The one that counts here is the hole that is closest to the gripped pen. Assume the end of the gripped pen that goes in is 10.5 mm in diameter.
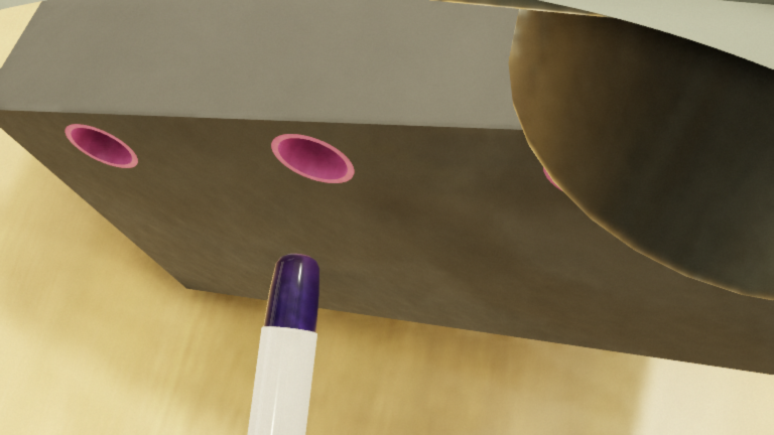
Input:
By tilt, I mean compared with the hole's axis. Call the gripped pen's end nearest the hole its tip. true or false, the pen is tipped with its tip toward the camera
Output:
true
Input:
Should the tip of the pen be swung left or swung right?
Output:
It should be swung right.
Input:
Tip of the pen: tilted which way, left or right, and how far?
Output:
14° to the left
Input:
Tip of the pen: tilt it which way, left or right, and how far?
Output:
14° to the right
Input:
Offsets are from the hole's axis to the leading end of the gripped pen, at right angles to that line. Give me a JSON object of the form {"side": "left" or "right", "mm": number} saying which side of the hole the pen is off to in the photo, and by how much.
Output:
{"side": "right", "mm": 4.4}
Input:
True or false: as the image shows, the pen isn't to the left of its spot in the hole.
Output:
True
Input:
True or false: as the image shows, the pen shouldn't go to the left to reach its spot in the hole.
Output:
False
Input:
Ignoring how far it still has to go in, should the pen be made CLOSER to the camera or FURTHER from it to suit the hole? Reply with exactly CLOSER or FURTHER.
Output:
CLOSER
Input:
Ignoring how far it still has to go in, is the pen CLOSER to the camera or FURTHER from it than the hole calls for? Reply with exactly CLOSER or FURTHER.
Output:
FURTHER
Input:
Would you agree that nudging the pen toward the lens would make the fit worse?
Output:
No
